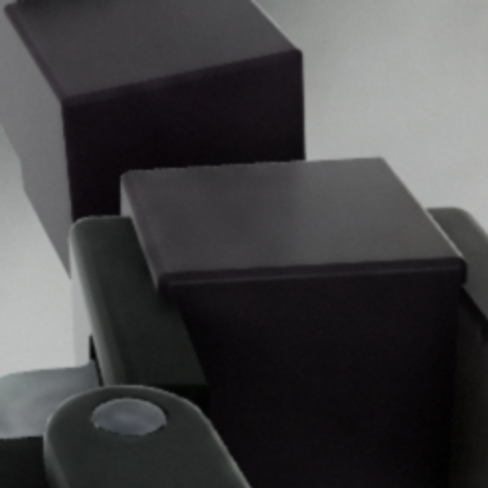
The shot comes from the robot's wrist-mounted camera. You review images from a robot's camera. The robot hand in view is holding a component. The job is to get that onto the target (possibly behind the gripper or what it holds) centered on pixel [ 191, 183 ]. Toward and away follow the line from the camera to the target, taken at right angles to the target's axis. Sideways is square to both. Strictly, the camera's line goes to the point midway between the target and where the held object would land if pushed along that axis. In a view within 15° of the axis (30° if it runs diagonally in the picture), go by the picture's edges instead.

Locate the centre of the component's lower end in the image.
[251, 281]

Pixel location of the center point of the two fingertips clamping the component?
[261, 304]

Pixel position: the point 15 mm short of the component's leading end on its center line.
[284, 349]

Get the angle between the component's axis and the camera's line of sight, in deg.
27

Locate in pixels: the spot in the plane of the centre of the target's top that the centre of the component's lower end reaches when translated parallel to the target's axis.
[203, 212]

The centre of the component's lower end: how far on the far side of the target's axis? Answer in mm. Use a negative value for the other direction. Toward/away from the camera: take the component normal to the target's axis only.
4.0

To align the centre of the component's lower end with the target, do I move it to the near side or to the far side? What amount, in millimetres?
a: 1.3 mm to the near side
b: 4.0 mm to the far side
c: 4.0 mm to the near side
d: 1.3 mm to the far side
c

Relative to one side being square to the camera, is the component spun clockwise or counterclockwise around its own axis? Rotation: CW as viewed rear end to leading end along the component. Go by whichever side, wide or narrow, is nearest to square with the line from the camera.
Clockwise

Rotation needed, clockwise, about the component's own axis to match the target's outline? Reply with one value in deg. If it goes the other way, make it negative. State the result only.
-5

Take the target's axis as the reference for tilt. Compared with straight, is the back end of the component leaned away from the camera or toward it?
Toward the camera

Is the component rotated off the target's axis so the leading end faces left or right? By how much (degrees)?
4 degrees right

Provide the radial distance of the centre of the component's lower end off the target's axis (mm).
4.1
